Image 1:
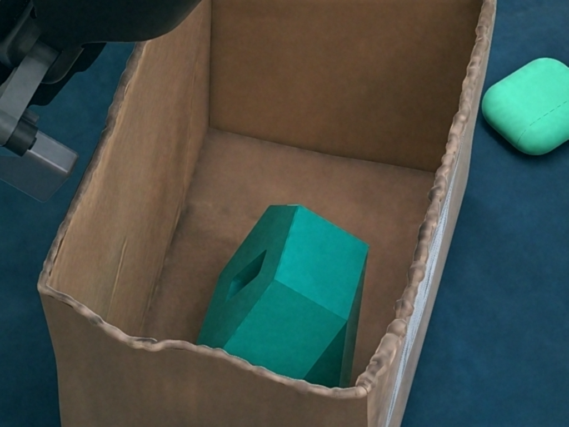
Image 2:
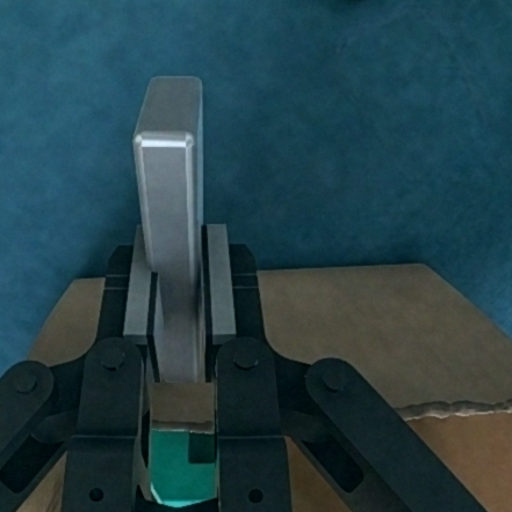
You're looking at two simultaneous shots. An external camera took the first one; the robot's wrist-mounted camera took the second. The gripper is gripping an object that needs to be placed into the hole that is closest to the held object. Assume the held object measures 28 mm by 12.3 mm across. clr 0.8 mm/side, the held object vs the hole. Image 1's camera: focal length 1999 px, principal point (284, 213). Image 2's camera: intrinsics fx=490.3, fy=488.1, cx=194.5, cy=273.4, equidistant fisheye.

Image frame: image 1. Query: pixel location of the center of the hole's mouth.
(245, 276)
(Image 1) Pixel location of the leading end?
(62, 179)
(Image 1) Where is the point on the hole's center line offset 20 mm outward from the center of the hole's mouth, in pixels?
(204, 252)
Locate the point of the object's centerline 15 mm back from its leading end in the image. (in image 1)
(30, 161)
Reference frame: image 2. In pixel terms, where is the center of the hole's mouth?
(201, 436)
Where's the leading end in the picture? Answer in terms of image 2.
(183, 349)
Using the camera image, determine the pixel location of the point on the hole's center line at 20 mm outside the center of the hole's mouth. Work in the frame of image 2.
(201, 420)
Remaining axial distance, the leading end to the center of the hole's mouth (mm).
86.4 mm
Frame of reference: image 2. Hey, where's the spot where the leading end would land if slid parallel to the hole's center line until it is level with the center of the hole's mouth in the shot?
(191, 440)
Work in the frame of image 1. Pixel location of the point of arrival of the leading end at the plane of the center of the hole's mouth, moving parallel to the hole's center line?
(245, 283)
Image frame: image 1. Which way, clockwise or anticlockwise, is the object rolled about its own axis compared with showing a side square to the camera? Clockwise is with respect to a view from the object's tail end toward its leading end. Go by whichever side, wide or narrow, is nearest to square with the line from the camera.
Anticlockwise
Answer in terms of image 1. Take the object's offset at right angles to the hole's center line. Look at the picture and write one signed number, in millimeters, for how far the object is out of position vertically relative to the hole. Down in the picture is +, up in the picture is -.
+2.7 mm
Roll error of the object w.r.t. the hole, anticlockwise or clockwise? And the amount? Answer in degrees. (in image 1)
Clockwise, 3 degrees
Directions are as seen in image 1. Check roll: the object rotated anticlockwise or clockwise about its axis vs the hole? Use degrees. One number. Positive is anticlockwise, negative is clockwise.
-3
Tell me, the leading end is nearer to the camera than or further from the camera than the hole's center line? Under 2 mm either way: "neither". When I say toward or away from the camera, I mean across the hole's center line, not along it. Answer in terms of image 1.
Nearer
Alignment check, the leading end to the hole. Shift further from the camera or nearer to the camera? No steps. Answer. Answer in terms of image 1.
Further
